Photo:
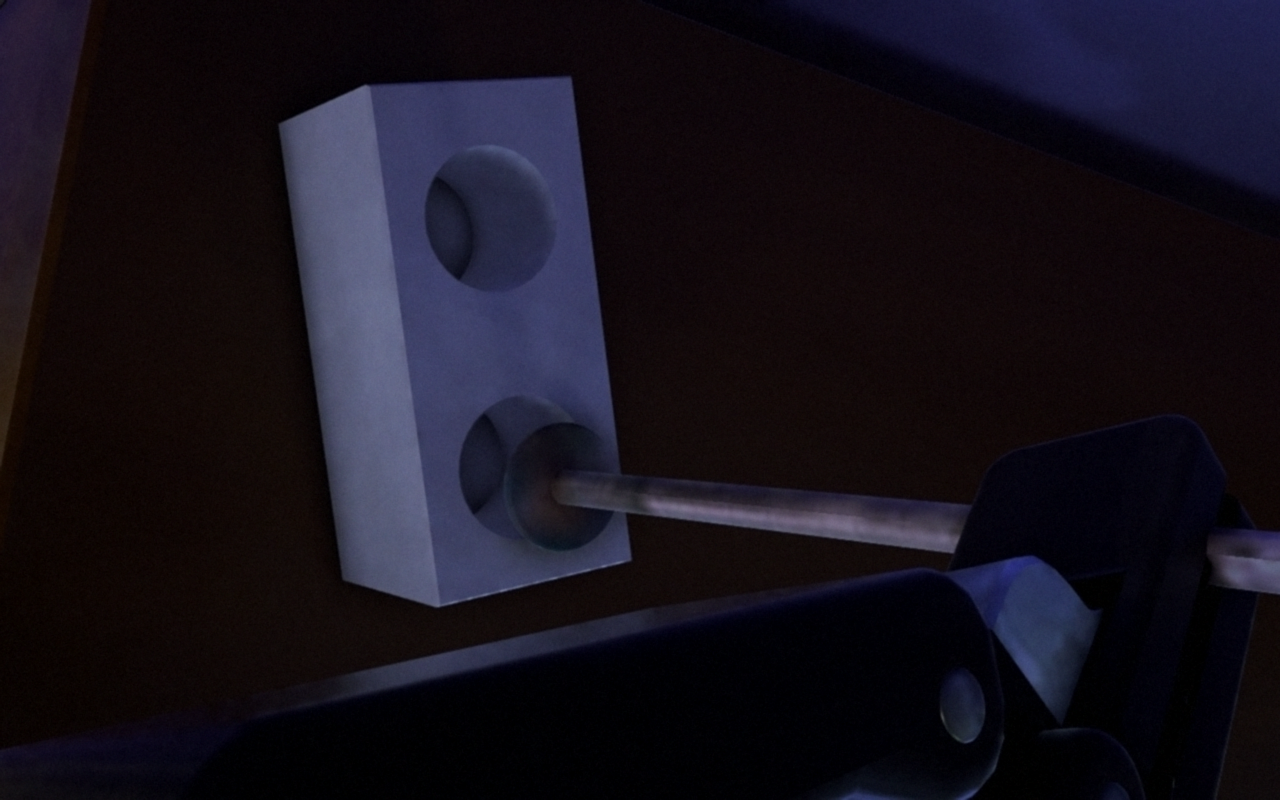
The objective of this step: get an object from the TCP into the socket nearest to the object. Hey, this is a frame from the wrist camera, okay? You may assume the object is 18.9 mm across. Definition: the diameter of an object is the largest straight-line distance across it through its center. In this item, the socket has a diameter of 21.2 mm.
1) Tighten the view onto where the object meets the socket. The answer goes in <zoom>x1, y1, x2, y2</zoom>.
<zoom>240, 190, 820, 770</zoom>
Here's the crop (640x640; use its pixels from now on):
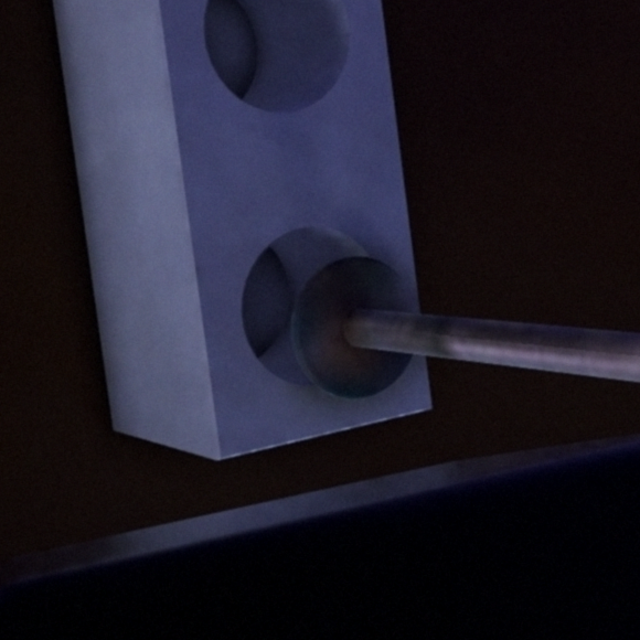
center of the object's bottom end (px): (352, 327)
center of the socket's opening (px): (314, 306)
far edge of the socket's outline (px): (383, 313)
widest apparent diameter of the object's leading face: 142 px
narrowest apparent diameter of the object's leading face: 122 px
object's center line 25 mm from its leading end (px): (456, 337)
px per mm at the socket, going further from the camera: 6.7
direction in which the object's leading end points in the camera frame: [-0.55, -0.01, 0.84]
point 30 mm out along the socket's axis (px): (433, 317)
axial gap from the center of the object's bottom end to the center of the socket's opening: 0.15 cm
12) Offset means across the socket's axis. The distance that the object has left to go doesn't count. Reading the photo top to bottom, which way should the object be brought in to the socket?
Toward the top
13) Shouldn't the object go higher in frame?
Yes
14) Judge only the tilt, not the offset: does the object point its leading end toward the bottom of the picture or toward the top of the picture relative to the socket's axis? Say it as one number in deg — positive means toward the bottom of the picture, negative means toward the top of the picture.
0
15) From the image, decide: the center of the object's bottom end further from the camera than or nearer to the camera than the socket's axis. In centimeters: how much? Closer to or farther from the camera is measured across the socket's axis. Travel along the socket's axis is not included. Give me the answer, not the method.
0.52 cm further
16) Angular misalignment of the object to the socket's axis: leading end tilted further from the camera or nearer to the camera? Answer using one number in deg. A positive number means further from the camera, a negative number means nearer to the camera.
-1
